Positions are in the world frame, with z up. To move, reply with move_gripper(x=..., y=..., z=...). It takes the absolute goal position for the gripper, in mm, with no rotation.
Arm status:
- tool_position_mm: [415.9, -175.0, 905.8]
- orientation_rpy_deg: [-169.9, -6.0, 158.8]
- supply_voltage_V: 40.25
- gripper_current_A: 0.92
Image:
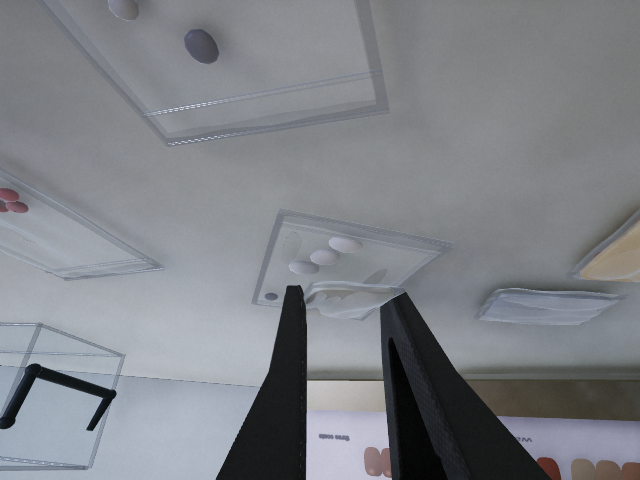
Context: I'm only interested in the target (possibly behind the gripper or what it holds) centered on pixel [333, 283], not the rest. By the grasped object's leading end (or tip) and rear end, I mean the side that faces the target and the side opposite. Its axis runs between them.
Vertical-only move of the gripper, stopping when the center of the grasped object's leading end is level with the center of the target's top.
move_gripper(x=415.9, y=-175.0, z=902.0)
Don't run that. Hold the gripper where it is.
move_gripper(x=415.9, y=-175.0, z=905.8)
